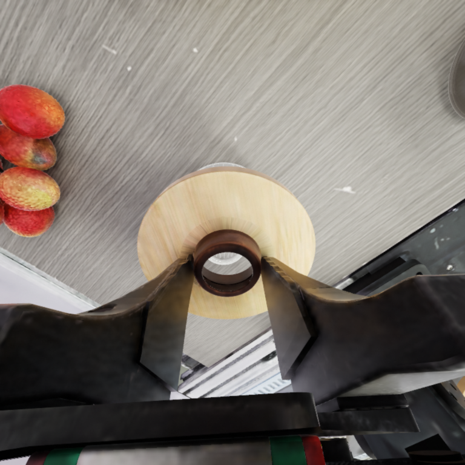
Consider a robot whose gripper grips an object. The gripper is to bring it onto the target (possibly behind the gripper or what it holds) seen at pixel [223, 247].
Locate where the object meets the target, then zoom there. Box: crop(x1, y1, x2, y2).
crop(40, 90, 330, 380)
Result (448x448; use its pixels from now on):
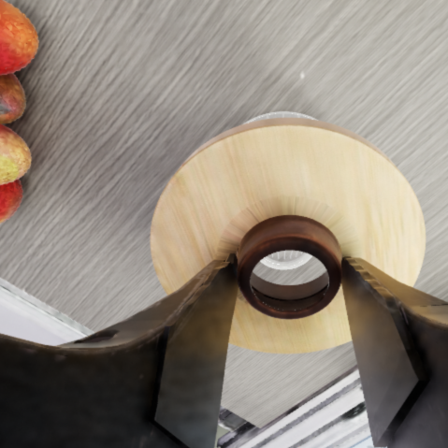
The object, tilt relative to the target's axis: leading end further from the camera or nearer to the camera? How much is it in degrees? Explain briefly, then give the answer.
If it were straight, the object would be seen about 31° from end-on
It's seen about 33° from end-on
Its rear end leans 33 - 31 = 2° further from the camera, so its leading end points nearer to the camera
Answer: 2° nearer
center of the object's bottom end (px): (289, 246)
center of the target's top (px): (283, 242)
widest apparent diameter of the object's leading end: 257 px
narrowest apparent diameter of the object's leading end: 218 px
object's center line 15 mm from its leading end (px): (289, 265)
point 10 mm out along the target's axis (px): (283, 253)
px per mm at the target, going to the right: 2.1
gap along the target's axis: 3.9 mm
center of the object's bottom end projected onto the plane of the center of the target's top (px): (289, 242)
